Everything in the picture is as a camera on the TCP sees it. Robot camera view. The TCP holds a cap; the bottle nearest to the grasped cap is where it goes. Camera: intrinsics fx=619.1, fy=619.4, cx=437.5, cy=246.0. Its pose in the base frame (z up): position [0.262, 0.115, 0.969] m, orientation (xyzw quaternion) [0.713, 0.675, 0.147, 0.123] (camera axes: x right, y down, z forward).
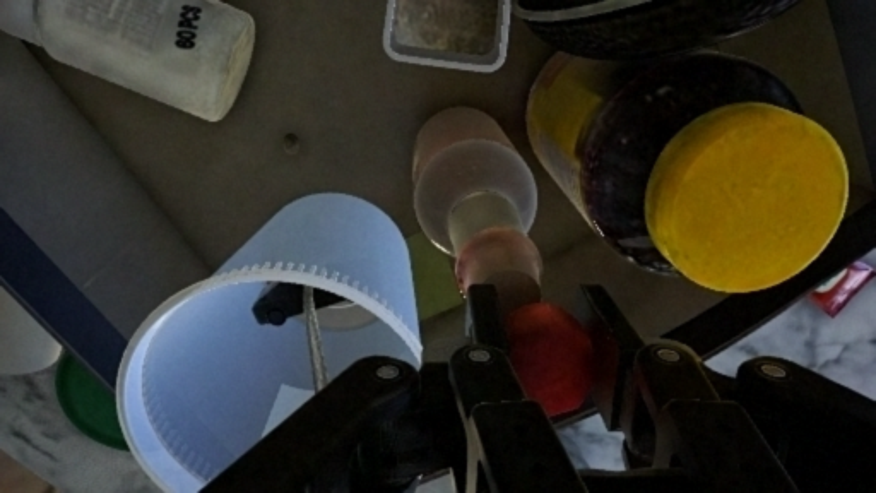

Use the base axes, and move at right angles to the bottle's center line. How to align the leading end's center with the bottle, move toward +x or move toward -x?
-x
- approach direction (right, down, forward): [-0.04, -0.37, 0.93]
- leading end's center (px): [537, 346]
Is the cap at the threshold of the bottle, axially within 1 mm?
no
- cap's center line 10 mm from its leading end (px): [544, 364]
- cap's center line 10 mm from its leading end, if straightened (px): [544, 367]
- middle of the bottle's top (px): [509, 300]
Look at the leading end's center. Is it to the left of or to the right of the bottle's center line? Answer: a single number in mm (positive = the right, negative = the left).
3
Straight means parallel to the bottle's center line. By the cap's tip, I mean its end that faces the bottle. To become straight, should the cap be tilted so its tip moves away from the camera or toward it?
It should be tilted so its tip moves toward the camera.
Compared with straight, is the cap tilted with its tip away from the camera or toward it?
It's tilted with its tip away from the camera.
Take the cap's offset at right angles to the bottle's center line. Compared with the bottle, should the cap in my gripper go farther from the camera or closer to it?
It should go closer to the camera.
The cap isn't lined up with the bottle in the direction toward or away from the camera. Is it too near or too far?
Too far
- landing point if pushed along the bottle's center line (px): [530, 326]
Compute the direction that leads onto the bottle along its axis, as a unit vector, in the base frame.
[0.00, 0.00, -1.00]
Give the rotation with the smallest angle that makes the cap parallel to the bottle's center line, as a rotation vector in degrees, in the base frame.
[0, 5, 0]
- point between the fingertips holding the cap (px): [531, 316]
